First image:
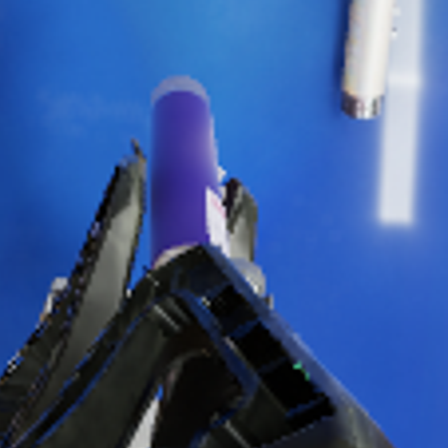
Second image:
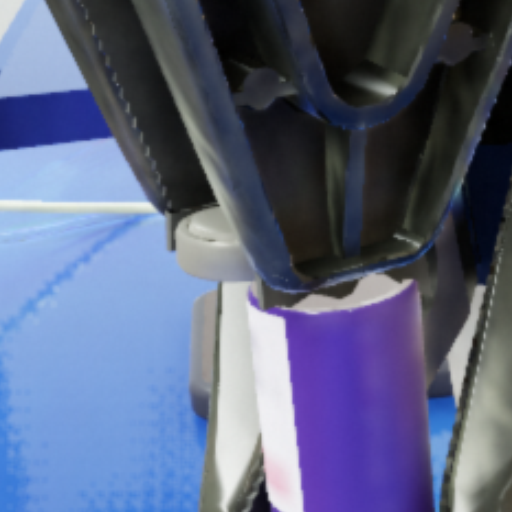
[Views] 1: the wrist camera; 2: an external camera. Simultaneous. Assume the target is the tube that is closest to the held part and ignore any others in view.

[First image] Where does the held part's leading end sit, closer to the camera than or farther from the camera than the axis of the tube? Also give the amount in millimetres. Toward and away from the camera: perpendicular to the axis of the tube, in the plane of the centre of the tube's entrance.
0.0 mm

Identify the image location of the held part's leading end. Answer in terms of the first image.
(235, 279)

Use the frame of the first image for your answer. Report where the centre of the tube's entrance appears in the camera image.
(190, 276)

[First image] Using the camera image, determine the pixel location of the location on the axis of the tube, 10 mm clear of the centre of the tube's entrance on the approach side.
(194, 316)

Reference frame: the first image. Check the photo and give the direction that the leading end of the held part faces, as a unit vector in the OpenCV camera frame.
[-0.02, -0.39, 0.92]

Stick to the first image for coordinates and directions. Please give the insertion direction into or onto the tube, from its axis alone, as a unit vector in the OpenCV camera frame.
[-0.11, -0.38, 0.92]

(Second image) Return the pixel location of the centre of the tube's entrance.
(332, 281)

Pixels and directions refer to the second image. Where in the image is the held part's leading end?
(235, 262)

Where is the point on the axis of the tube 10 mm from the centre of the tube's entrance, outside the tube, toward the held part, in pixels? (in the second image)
(318, 152)

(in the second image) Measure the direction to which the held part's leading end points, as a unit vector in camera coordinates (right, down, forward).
[0.05, 0.90, 0.44]

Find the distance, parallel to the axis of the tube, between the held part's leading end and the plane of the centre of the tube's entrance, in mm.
2.4 mm

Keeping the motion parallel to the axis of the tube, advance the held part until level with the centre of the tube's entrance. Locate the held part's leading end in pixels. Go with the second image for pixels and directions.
(239, 292)

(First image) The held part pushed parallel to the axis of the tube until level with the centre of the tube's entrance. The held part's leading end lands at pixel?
(234, 270)
